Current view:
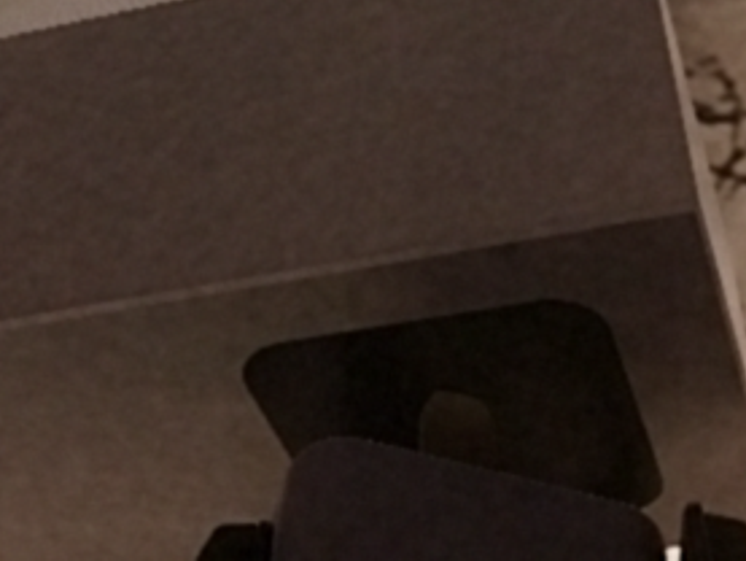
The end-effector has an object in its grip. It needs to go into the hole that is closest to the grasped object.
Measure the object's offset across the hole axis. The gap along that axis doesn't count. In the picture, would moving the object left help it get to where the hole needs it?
No

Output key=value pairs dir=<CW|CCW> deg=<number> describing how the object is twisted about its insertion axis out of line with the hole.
dir=CW deg=32

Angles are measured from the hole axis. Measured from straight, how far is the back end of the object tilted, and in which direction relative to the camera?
18°, toward the camera

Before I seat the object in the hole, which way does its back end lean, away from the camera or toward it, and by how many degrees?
Toward the camera, by 18 degrees.

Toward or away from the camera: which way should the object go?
Away from the camera

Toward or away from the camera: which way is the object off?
Toward the camera
